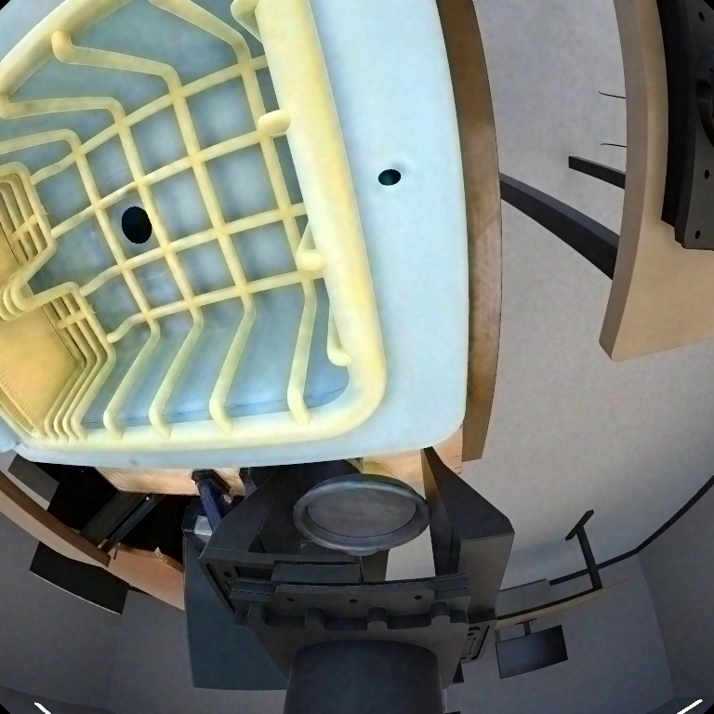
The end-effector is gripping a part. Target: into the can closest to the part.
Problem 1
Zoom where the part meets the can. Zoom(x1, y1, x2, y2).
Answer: zoom(250, 310, 580, 640)
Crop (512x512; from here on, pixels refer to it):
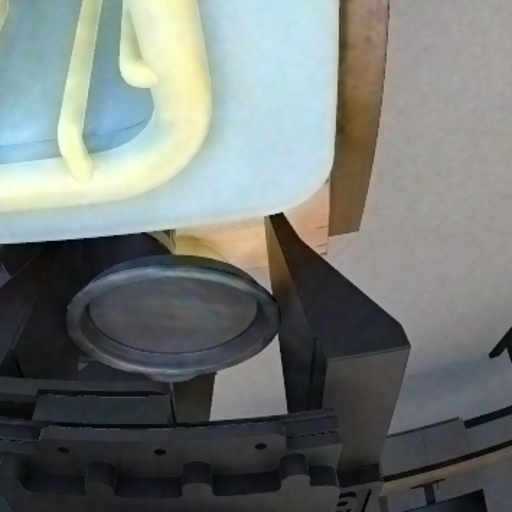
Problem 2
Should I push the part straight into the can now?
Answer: No. Tilt the part's tail end 7° to the far side, pivoting on its leading end. Shift the part 30 mm left and 10 mm to the far side. Then slide it straight in.
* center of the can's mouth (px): x=86, y=268
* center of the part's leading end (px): x=173, y=309
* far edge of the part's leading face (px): x=166, y=351
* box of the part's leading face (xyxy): [81, 253, 264, 351]
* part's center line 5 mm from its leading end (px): x=173, y=322
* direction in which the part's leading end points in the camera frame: [0.00, -0.52, 0.85]
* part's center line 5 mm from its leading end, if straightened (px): x=173, y=323
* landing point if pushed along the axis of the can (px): x=172, y=257
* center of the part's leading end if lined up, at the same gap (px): x=81, y=318
